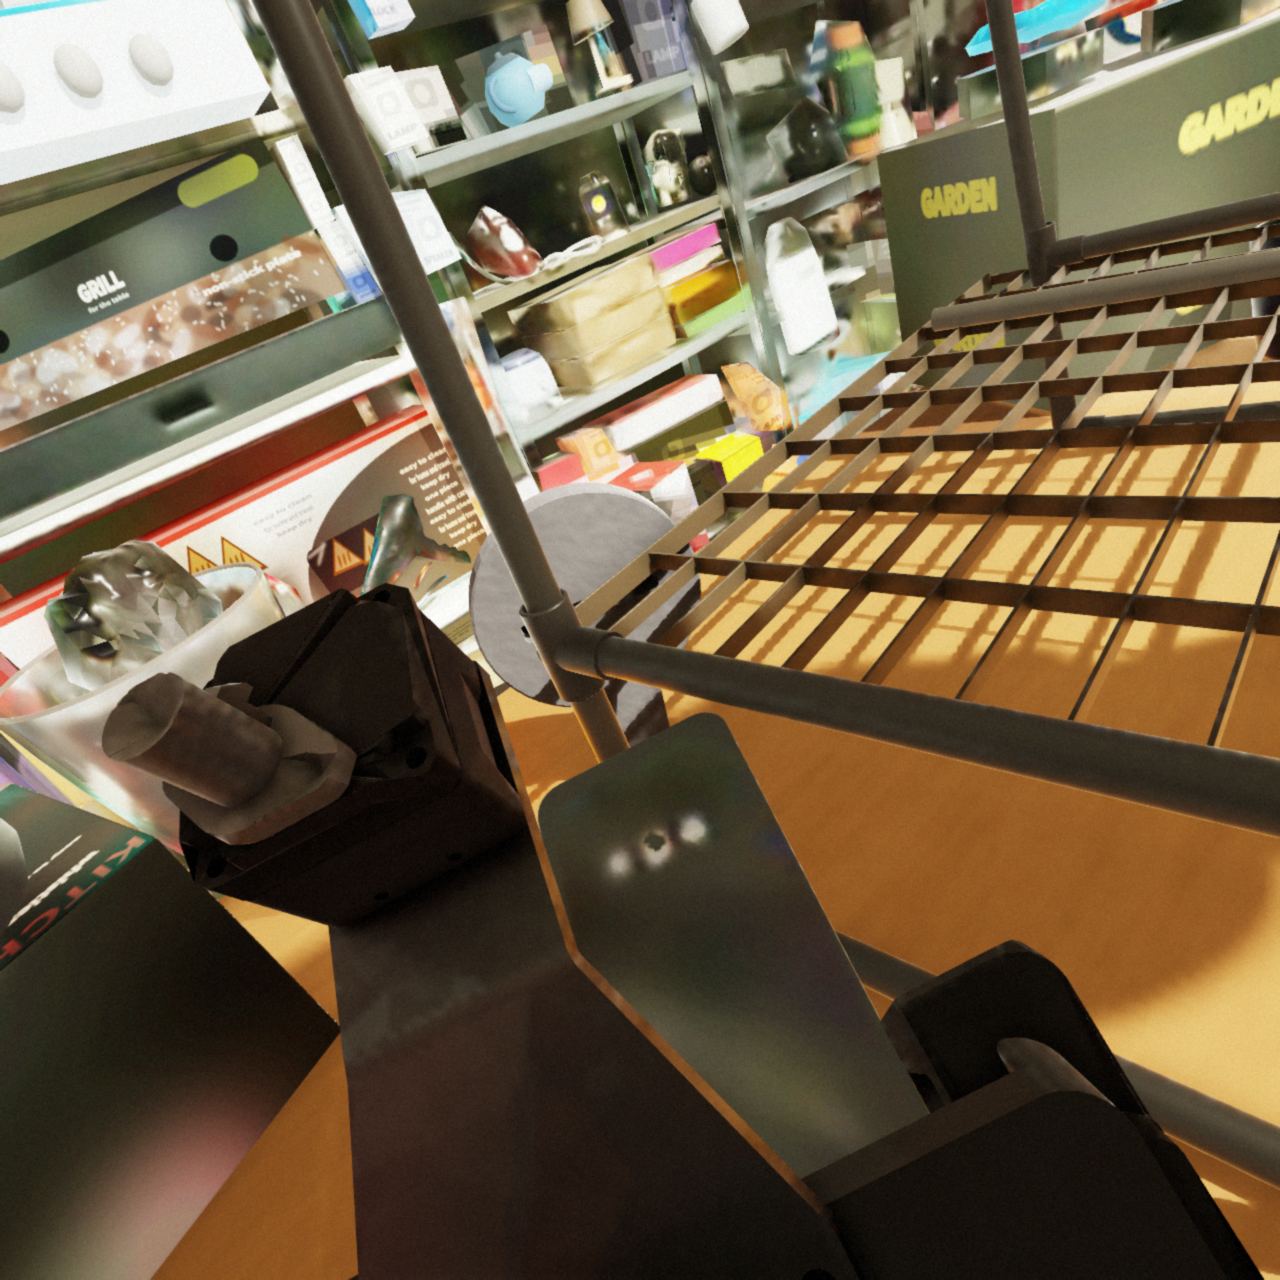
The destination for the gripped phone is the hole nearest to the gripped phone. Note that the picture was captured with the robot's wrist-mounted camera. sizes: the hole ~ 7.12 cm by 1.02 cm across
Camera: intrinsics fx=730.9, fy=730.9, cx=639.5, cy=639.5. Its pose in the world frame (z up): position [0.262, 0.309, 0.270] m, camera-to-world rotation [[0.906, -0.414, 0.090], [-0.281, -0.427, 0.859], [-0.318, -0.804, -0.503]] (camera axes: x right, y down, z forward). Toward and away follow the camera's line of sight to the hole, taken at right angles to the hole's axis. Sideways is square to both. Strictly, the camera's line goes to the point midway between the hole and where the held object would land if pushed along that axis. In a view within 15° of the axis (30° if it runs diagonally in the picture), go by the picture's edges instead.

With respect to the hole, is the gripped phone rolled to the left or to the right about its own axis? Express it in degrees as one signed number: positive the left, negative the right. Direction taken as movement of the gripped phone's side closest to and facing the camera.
8
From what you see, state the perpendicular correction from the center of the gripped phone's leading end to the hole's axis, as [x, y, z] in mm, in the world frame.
[14.8, 0.0, -1.5]
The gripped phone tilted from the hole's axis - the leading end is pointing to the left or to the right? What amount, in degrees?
5° right
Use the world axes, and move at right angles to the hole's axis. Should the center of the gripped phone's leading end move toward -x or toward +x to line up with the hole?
+x
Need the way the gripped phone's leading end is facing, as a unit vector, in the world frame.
[0.08, 0.99, 0.15]
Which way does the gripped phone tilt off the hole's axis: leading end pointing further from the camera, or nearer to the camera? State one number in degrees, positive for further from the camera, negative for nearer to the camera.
-8
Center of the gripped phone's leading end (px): (628, 756)
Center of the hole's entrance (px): (590, 606)
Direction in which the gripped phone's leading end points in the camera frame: [-0.25, -0.57, 0.78]
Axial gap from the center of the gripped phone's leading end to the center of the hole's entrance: 120 mm
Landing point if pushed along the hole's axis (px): (561, 616)
